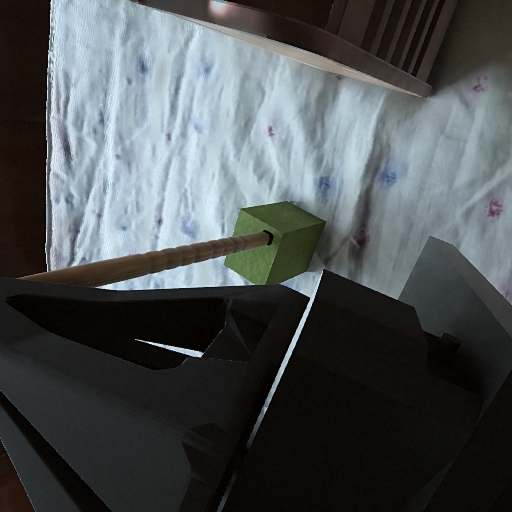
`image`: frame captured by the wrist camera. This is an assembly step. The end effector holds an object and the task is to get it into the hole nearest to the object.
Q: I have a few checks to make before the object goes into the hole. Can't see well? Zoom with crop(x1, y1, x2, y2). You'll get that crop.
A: crop(200, 190, 300, 290)
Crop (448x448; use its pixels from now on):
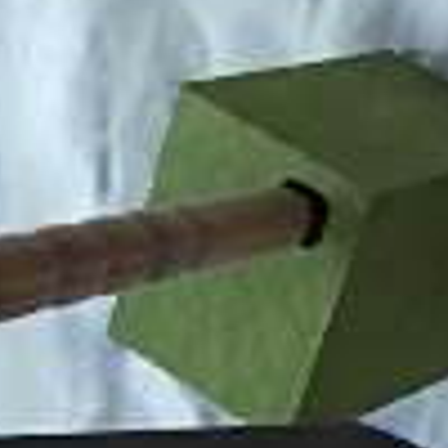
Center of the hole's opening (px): (300, 214)
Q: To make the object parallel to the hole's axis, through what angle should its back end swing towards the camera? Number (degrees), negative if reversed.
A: -8
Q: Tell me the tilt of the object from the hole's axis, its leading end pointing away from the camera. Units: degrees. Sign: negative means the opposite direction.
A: 8
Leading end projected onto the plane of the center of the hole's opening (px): (299, 213)
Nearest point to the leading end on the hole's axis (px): (284, 218)
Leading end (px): (284, 217)
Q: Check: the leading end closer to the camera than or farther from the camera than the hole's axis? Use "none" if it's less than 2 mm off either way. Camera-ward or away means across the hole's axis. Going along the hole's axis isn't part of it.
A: none
